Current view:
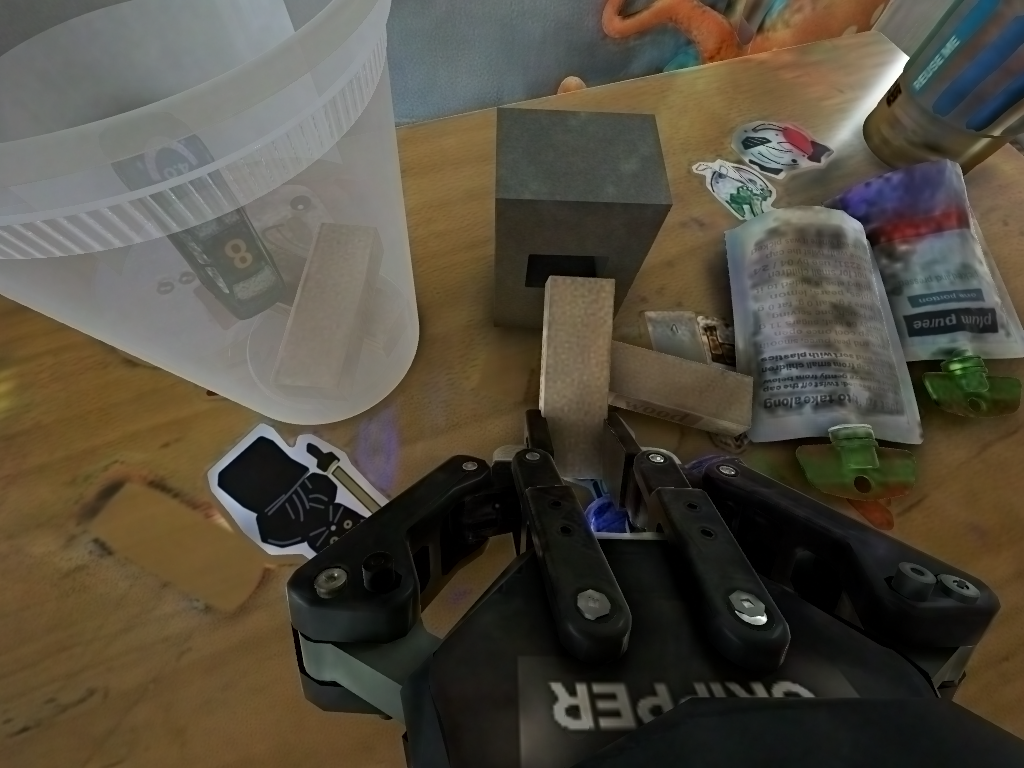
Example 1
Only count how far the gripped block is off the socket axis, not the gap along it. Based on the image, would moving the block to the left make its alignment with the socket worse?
No
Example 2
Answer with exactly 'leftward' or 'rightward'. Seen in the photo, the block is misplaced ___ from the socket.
rightward
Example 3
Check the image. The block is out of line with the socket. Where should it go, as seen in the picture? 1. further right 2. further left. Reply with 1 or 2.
2
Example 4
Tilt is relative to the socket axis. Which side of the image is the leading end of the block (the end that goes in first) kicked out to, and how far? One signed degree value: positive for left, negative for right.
-7°
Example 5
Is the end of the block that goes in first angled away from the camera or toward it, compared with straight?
toward
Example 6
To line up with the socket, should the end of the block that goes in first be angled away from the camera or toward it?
away
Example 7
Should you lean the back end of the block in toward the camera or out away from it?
toward
